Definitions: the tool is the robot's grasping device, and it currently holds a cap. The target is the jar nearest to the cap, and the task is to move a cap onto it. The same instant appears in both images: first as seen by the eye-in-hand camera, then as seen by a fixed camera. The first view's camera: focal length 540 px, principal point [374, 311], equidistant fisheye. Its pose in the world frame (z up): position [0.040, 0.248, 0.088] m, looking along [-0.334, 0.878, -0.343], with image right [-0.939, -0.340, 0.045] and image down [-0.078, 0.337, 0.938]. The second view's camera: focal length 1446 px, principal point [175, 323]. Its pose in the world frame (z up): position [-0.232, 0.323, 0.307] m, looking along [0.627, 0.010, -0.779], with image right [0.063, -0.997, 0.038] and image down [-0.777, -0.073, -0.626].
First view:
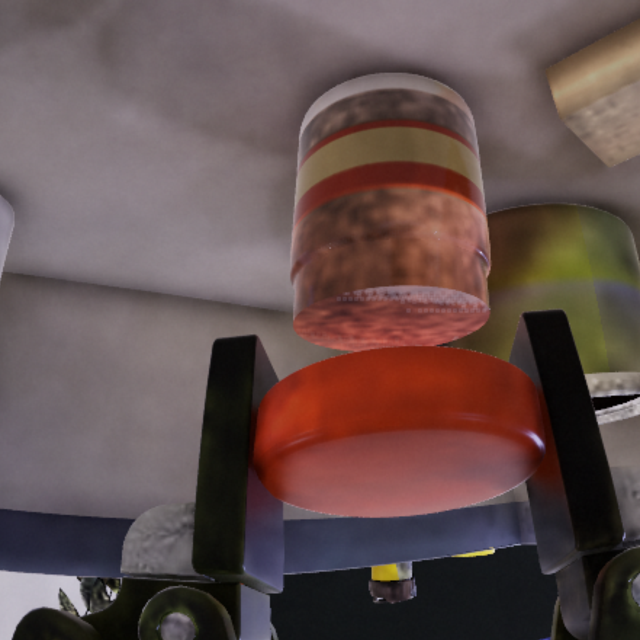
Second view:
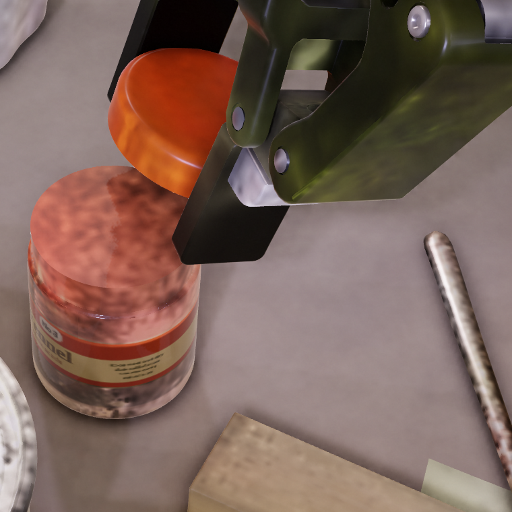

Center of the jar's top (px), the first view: [391, 324]
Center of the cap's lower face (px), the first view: [397, 419]
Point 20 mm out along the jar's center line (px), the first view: [396, 423]
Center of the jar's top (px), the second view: [114, 224]
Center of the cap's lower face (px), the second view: [198, 140]
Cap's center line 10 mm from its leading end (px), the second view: [212, 107]
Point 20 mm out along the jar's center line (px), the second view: [115, 164]
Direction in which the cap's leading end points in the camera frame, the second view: [-0.30, 0.66, 0.69]
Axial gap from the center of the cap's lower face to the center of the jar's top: 22 mm
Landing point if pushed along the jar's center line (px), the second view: [193, 206]
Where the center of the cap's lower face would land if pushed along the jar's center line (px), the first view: [390, 286]

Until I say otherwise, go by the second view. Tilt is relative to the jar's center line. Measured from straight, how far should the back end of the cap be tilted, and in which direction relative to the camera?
5°, toward the camera

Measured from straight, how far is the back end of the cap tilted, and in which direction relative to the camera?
5°, away from the camera

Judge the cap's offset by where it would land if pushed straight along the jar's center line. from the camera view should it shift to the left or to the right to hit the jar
to the left

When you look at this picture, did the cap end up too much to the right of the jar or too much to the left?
right

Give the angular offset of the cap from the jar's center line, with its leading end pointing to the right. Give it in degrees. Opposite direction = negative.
-15

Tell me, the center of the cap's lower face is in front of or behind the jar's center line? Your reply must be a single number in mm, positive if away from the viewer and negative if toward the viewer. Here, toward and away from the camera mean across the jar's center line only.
+7

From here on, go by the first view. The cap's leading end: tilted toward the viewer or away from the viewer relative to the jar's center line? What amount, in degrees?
Away, 16 deg

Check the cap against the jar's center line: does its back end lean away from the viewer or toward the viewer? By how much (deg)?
Toward, 16 deg
